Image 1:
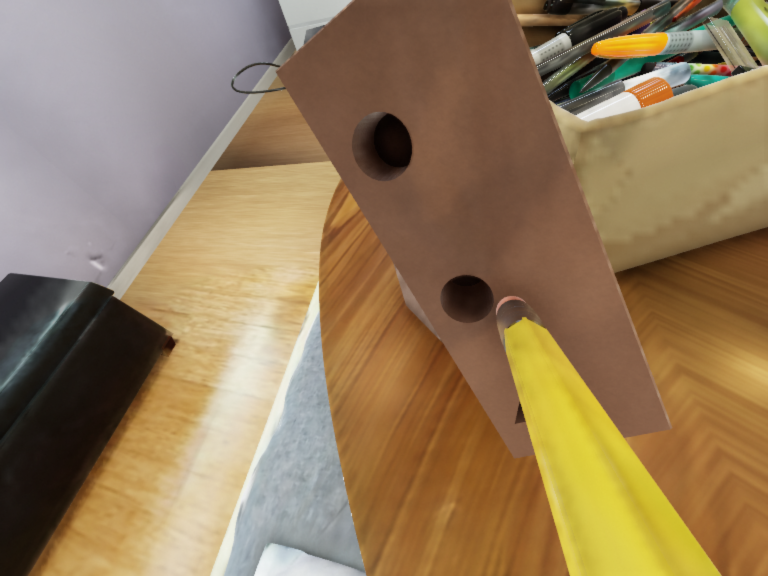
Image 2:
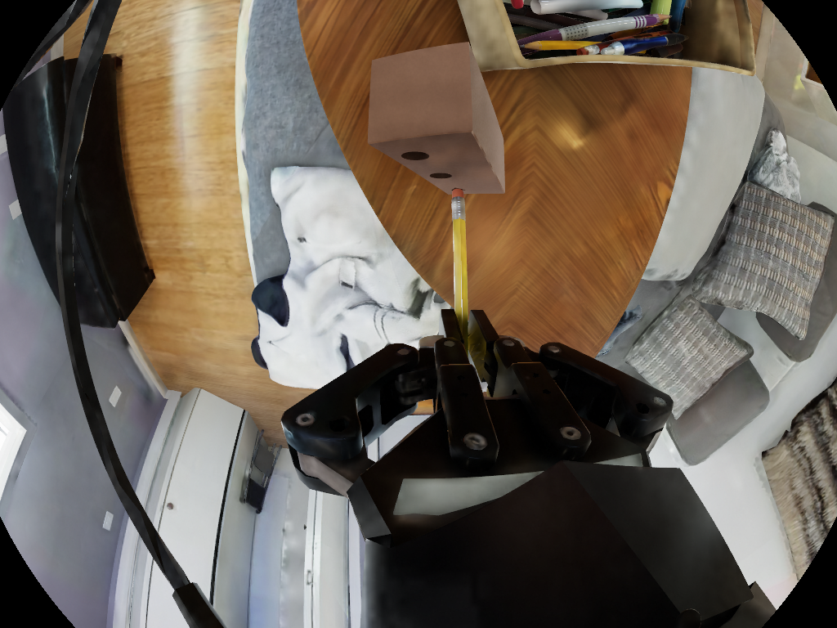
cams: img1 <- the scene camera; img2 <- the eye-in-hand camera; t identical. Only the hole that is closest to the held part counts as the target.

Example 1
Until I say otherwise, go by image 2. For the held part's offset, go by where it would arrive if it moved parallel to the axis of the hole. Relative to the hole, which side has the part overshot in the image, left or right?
Right

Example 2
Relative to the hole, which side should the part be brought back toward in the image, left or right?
Left

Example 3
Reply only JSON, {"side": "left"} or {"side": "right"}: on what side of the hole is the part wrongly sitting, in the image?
{"side": "right"}

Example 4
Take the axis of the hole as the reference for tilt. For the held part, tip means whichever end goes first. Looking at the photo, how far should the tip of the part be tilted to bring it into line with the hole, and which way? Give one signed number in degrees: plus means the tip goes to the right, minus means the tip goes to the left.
2°

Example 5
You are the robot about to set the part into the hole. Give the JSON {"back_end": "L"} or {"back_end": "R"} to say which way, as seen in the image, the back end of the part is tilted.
{"back_end": "R"}

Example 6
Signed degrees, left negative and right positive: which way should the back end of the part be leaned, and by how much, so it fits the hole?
-2°

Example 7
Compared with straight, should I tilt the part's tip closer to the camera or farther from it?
Closer to the camera.

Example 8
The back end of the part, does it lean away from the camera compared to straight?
No

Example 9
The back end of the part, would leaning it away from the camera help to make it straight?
Yes
